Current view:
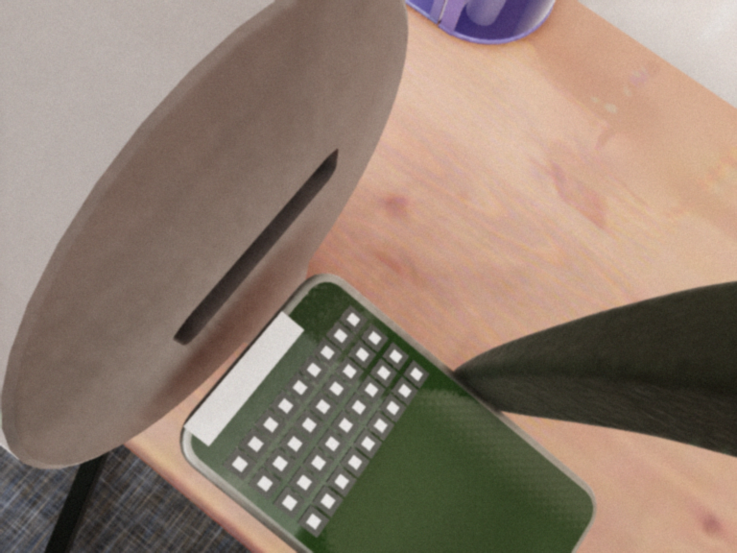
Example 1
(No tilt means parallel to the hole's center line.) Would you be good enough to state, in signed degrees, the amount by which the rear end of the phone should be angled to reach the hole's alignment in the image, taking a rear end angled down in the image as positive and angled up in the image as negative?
-3°
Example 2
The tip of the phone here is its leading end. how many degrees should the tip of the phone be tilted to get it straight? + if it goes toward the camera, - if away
-13°
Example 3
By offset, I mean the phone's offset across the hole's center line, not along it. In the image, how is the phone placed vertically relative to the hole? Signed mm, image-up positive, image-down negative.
-22.3 mm
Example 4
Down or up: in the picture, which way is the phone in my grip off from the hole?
down
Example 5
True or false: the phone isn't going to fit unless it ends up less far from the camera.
True
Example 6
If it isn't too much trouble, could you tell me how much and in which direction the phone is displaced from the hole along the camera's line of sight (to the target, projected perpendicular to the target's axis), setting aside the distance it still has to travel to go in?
9.7 mm away from the camera
